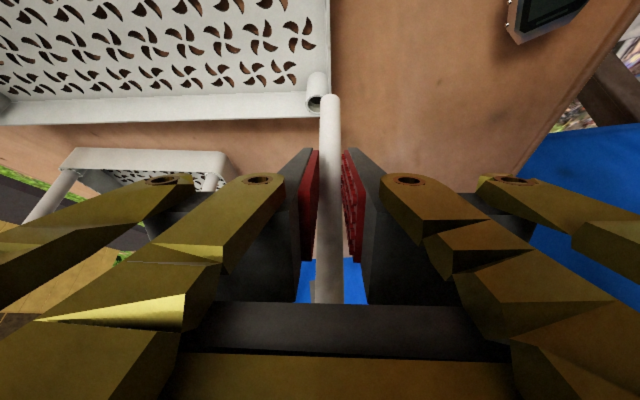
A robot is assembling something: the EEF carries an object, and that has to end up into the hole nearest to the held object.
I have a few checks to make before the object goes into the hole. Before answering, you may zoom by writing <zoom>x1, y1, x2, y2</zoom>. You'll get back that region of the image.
<zoom>280, 70, 390, 180</zoom>
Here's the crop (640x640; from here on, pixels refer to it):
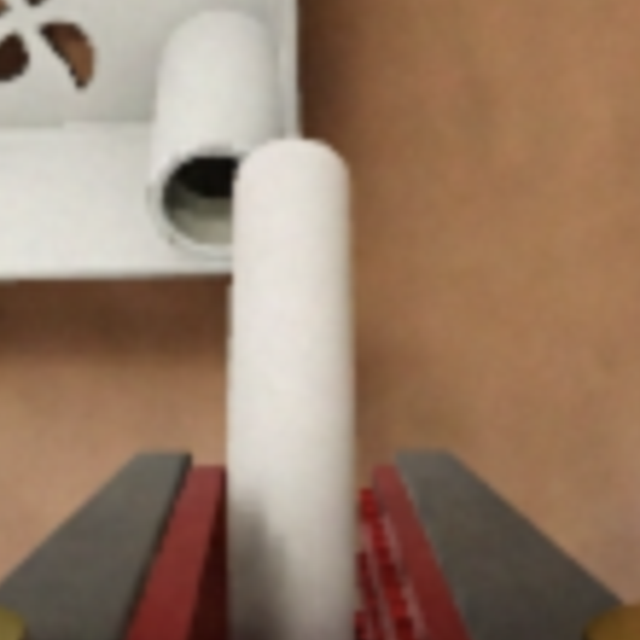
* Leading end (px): (292, 184)
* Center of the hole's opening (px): (216, 205)
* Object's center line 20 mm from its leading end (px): (291, 334)
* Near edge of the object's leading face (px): (296, 136)
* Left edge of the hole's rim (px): (162, 203)
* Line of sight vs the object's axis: 43 degrees
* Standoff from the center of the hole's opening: 8.5 mm
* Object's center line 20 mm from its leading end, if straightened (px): (290, 319)
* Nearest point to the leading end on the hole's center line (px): (213, 256)
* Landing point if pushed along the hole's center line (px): (293, 133)

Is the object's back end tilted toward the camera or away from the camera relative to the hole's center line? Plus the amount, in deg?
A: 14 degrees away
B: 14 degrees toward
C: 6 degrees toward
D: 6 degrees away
D

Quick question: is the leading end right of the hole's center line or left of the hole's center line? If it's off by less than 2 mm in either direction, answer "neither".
Right

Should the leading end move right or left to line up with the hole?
Left

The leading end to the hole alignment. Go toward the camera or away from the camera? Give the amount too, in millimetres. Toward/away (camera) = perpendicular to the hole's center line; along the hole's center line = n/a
Away, 9.5 mm
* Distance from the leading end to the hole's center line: 12.6 mm
